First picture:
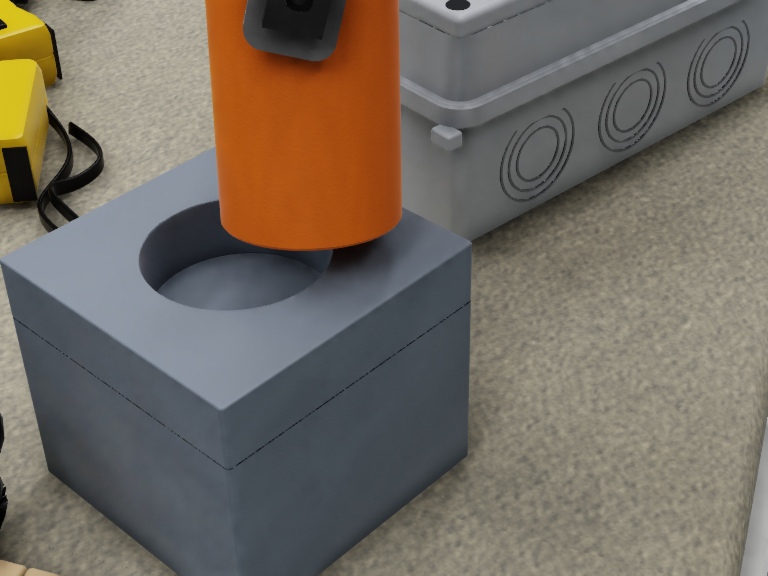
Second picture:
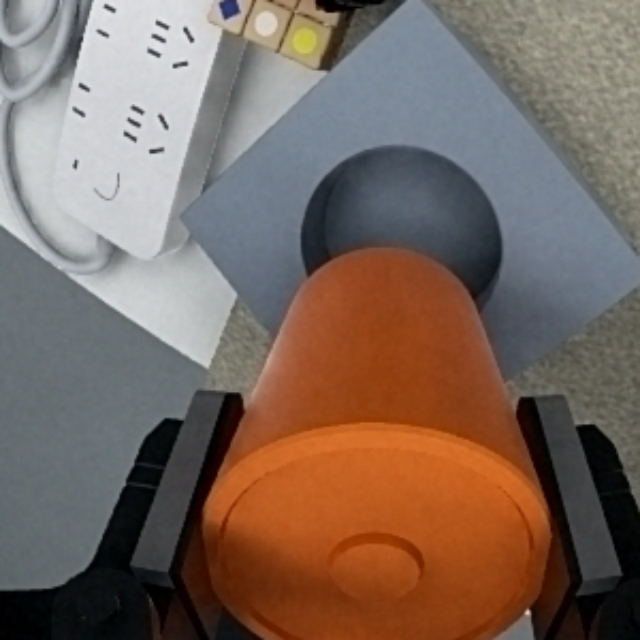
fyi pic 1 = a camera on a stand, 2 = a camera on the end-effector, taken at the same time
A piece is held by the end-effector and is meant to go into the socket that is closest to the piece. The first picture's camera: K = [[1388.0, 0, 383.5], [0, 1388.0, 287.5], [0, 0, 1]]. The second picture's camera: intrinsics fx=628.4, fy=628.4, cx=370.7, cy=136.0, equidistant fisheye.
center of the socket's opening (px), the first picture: (236, 250)
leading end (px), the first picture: (311, 217)
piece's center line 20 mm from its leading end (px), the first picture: (308, 145)
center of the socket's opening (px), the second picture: (397, 249)
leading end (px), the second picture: (383, 339)
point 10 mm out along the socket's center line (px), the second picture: (388, 258)
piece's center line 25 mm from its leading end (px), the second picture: (381, 386)
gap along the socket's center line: 10 mm
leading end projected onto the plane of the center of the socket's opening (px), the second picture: (392, 325)
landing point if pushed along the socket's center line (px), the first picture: (313, 247)
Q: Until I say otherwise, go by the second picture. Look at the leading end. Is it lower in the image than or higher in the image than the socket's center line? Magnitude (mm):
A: 21 mm lower
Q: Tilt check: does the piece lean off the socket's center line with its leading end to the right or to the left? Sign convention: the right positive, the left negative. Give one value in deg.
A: -13
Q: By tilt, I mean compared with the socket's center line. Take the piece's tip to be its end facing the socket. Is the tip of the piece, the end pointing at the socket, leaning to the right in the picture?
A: No
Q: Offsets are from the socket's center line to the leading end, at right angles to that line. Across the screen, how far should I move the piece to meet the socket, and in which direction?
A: 1 mm to the right
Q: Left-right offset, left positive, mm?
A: 1 mm
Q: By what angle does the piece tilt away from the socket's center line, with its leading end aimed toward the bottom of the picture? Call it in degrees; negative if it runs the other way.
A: -1
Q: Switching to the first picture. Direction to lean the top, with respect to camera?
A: Toward the camera.
